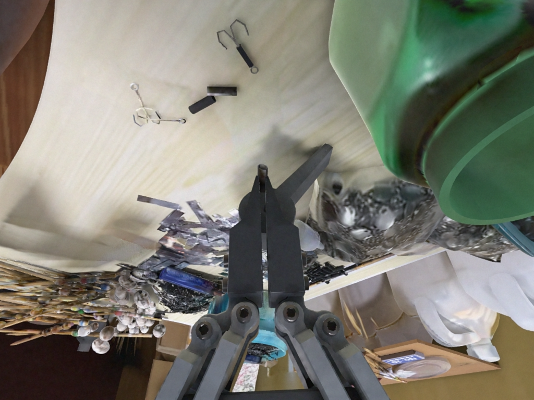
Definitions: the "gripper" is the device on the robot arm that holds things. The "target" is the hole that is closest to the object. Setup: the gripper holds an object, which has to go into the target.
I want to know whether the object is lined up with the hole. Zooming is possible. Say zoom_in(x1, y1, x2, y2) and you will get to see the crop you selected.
zoom_in(200, 140, 300, 240)
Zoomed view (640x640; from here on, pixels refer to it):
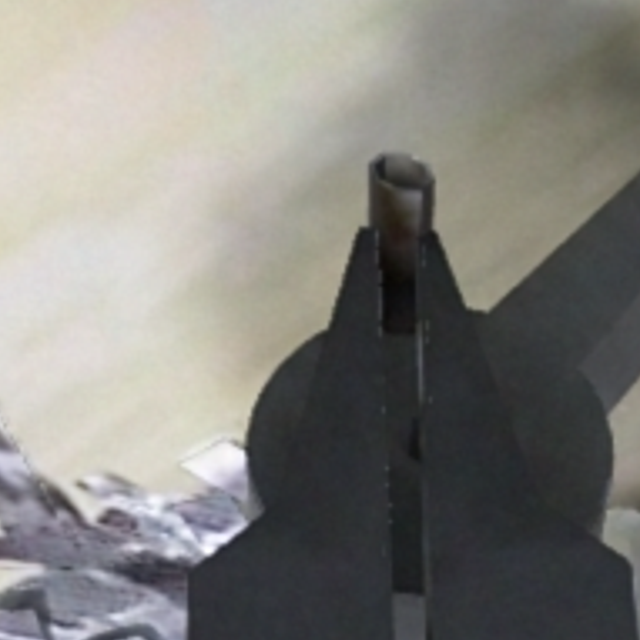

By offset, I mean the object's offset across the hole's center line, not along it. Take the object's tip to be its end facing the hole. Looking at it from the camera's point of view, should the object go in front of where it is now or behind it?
behind

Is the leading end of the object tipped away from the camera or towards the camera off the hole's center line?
towards

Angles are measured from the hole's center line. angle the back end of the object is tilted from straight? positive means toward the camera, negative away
-6°
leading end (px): [398, 315]
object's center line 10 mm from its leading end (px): [400, 220]
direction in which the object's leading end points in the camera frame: [-0.03, 0.69, 0.72]
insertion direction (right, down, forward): [-0.03, 0.62, 0.79]
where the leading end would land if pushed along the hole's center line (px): [394, 453]
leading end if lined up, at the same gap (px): [436, 302]
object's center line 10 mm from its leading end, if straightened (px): [400, 229]
